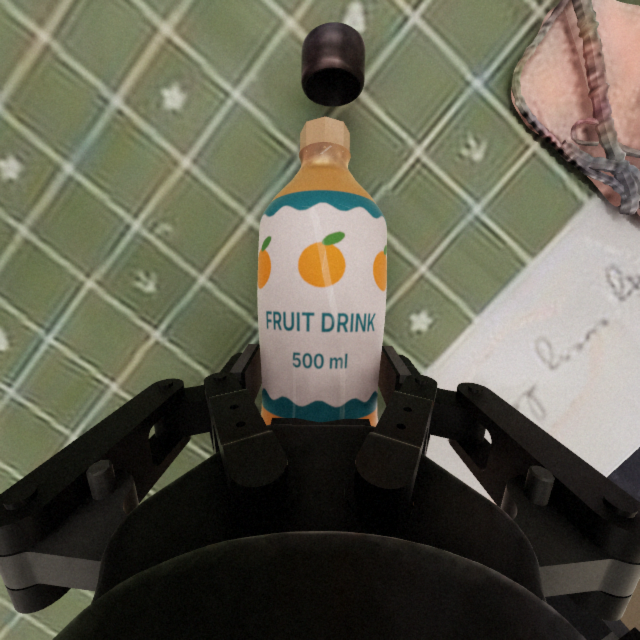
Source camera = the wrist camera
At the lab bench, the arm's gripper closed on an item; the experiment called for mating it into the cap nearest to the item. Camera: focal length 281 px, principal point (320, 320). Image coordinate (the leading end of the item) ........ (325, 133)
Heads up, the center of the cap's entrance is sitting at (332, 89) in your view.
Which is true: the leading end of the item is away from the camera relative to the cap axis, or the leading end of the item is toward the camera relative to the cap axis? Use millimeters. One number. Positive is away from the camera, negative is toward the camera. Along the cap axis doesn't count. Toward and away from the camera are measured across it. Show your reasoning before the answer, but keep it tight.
Leading end at (325, 133), cap at (332, 89)
Gap along the axis ≈ 17.2 mm
Pushed straight in, it lands at (325, 95)
Its miss has a component of 6.5 px away from the camera
Scale that way ≈ 1.38 px/mm
Offset = 6.5 / 1.38 = 4.7 mm
Answer: 4.7
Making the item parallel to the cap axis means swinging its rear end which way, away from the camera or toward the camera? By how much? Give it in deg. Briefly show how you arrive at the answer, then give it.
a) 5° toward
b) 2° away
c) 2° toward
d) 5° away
If it were straight, the item would be seen about 64° from end-on
It's seen about 59° from end-on
Its rear end leans 64 - 59 = 5° toward the camera, so its leading end points away from the camera
Answer: d
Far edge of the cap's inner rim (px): (332, 106)
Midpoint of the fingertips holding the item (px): (320, 361)
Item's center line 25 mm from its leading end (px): (323, 184)
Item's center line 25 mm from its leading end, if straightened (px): (323, 185)
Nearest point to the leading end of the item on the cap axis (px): (331, 128)
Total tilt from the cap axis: 5°
